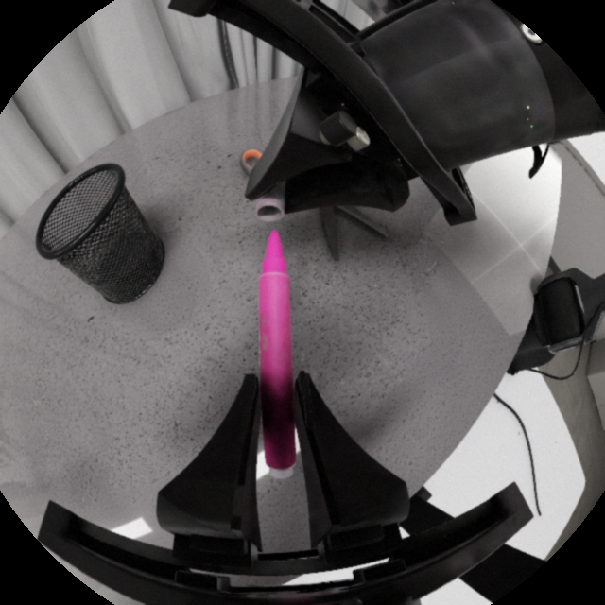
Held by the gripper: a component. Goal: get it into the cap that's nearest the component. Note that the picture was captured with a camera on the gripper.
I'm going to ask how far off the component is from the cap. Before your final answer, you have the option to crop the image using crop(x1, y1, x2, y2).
crop(220, 180, 320, 280)
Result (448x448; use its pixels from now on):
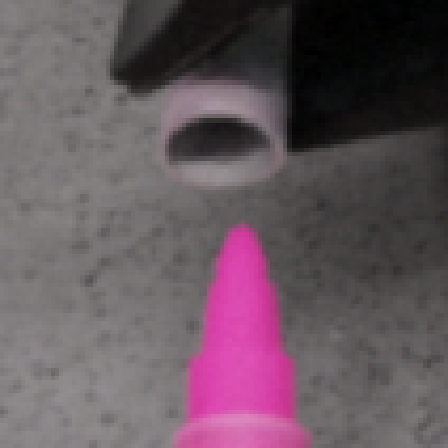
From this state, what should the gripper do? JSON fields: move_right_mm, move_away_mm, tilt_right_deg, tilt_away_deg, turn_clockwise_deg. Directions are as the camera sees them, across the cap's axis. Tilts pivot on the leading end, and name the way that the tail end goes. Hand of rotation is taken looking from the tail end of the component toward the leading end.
{"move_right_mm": -2.9, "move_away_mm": -4.6, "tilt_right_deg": -1, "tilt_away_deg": -8, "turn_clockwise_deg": 0}
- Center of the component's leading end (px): x=241, y=227
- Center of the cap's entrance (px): x=219, y=152
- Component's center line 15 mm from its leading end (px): x=241, y=347
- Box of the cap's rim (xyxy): [166, 116, 273, 184]
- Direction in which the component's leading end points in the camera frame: [-0.03, -0.98, 0.18]
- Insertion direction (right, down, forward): [-0.03, -0.95, 0.32]
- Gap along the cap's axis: 7.5 mm
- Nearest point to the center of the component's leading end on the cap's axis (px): x=216, y=203
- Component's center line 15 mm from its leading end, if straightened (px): x=238, y=339
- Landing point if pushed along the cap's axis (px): x=243, y=176
